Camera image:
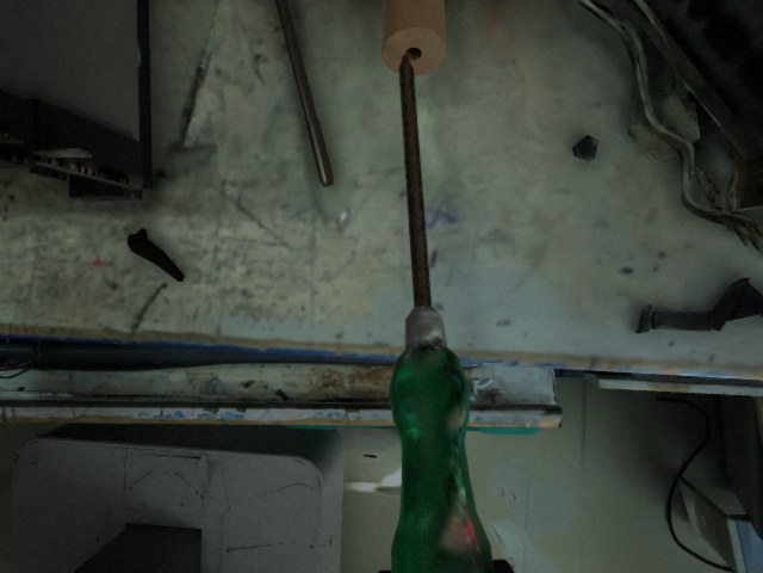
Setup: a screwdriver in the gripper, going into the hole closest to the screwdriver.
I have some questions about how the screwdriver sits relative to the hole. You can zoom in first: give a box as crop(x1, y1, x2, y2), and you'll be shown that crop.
crop(330, 10, 480, 160)
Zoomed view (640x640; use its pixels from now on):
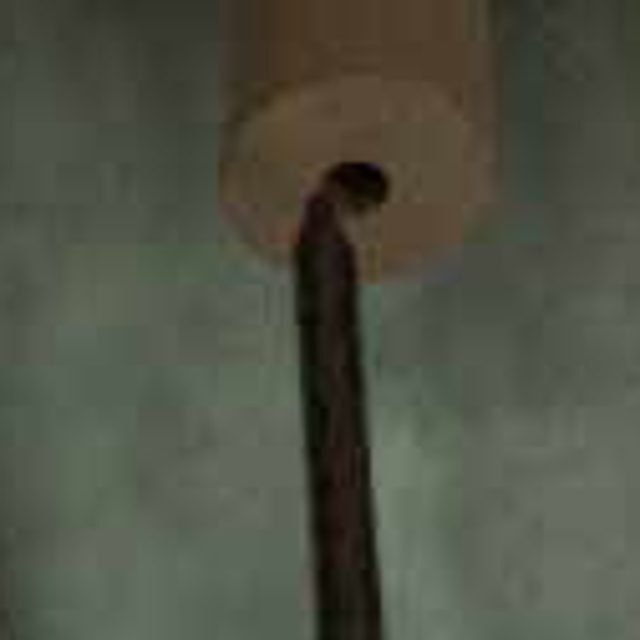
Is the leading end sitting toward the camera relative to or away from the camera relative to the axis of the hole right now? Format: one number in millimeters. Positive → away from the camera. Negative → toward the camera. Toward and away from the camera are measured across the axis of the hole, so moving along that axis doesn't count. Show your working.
Leading end at [318, 198], hole at [354, 189]
Gap along the axis ≈ 5.0 mm
Pushed straight in, it lands at [318, 148]
Its miss has a component of 41.2 px toward the camera
Scale that way ≈ 9.41 px/mm
Offset = 41.2 / 9.41 = 4.4 mm
=> -4.4
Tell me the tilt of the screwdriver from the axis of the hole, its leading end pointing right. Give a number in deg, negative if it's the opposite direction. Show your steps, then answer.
Leading end at [318, 198]
30 mm back along its center line: [342, 514]
If it were straight, that would be at [318, 518]
The difference has a component of 23.9 px right
At about 13.6 px/mm, that's 23.9 / 13.6 = 1.8 mm
Its tail end leans asin(1.8 / 30) = 3° that way, so its leading end points left
=> -3
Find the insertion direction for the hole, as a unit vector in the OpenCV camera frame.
[0.02, -0.93, 0.36]
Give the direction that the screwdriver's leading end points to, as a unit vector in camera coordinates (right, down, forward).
[-0.04, -0.93, 0.38]
